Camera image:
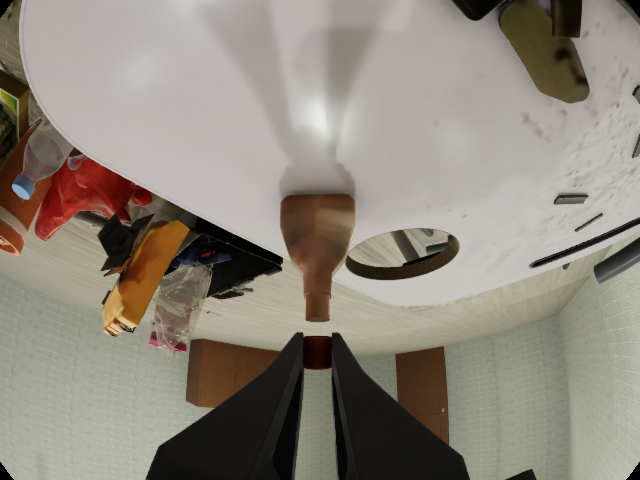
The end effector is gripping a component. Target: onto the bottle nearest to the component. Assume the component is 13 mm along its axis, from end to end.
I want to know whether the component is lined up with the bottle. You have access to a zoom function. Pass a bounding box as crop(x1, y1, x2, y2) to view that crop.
crop(260, 290, 360, 390)
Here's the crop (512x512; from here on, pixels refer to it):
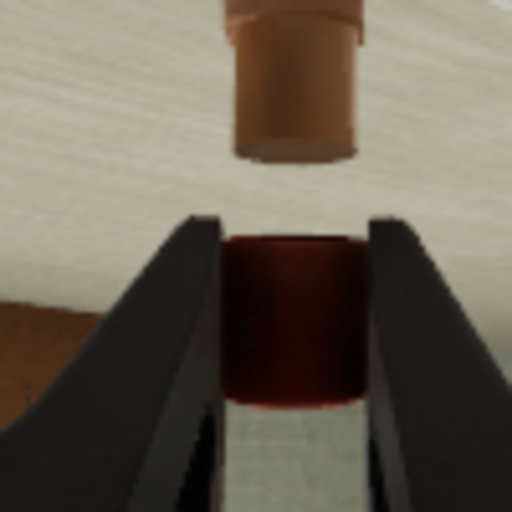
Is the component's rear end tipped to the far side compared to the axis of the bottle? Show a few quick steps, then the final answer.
If it were straight, the component would be seen about 81° from end-on
It's seen about 93° from end-on
Its rear end leans 93 - 81 = 12° to the far side, so its leading end points to the near side
Final answer: yes
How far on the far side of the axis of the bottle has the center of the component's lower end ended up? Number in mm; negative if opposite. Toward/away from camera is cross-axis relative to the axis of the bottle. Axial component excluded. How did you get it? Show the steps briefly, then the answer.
Leading end at [295, 237], bottle at [295, 153]
Gap along the axis ≈ 4.9 mm
Pushed straight on, it lands at [295, 178]
Its miss has a component of 25.6 px to the far side
Scale that way ≈ 2.62 px/mm
Offset = 25.6 / 2.62 = 9.8 mm
Final answer: 9.8
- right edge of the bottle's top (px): [358, 153]
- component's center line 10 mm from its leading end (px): [294, 359]
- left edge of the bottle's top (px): [231, 152]
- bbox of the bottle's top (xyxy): [232, 139, 357, 165]
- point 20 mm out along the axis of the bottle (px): [294, 421]
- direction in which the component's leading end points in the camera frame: [0.00, -0.95, 0.31]
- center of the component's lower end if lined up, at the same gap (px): [295, 217]
